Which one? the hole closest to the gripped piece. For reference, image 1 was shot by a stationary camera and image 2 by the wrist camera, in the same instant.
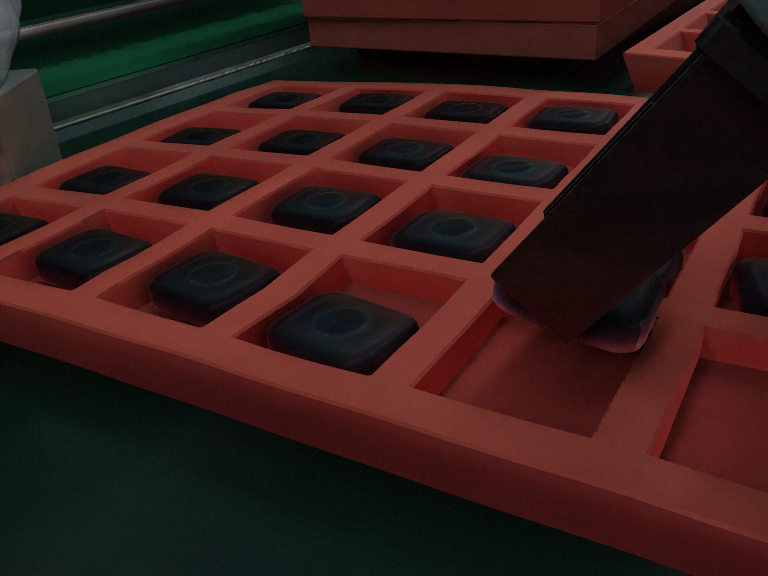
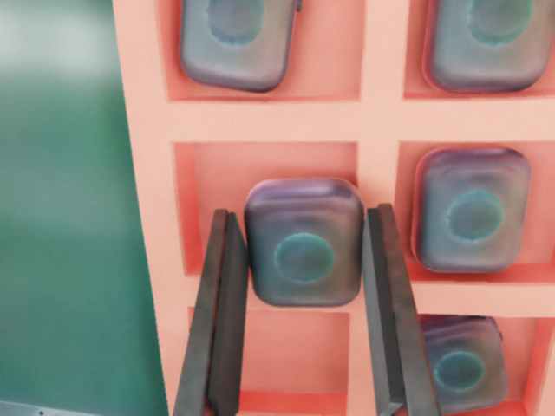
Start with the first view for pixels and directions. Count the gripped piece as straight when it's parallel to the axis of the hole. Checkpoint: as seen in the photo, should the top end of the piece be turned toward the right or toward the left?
left

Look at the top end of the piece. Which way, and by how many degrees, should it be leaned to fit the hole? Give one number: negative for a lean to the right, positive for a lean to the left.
+11°

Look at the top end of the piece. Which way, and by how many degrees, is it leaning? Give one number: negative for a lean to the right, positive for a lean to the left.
-11°

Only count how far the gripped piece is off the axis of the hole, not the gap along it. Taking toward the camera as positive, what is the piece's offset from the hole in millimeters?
-12.4 mm

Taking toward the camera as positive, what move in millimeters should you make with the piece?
12.4 mm

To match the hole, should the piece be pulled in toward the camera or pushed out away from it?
Pulled in

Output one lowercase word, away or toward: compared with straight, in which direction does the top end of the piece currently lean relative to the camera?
toward

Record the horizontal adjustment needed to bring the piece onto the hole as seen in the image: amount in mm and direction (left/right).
10.0 mm left
